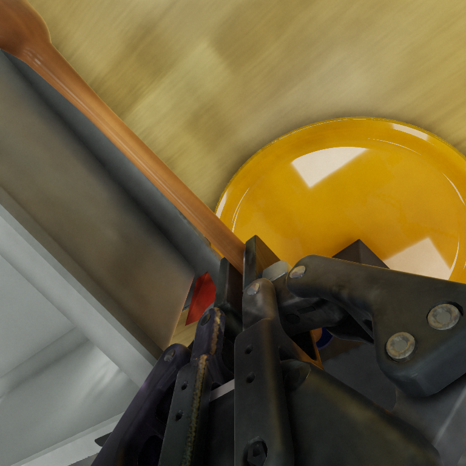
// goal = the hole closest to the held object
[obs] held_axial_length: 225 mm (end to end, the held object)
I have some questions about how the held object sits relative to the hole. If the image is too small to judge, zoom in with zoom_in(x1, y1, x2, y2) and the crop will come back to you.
zoom_in(250, 300, 350, 400)
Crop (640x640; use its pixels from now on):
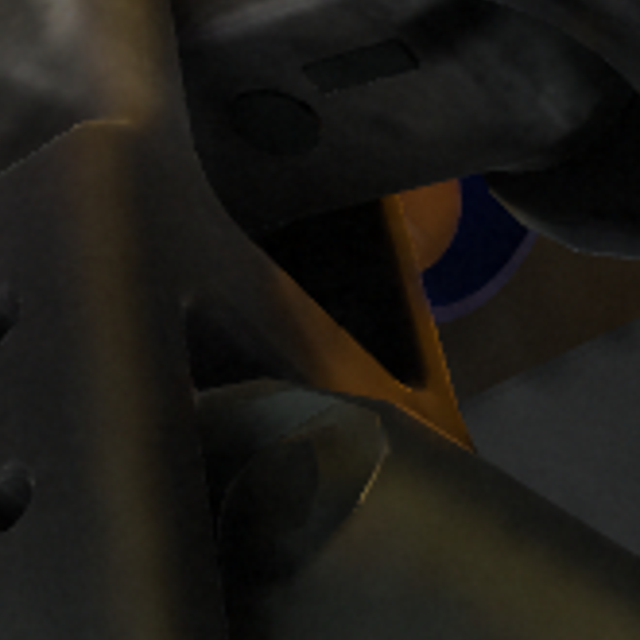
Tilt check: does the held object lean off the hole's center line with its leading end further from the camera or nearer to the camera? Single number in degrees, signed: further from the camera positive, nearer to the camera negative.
10
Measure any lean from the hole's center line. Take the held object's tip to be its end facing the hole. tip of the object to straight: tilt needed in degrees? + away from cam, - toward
-10°
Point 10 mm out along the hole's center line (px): (384, 132)
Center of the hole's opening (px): (468, 207)
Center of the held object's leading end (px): (431, 231)
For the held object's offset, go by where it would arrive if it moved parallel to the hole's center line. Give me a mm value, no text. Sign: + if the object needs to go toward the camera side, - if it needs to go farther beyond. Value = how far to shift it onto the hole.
-3.8
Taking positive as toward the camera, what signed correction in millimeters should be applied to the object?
-3.8 mm
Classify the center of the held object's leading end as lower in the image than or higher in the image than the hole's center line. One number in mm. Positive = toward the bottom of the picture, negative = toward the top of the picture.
3.5
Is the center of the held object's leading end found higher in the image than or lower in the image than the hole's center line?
Lower
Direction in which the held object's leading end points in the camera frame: [0.65, 0.68, 0.34]
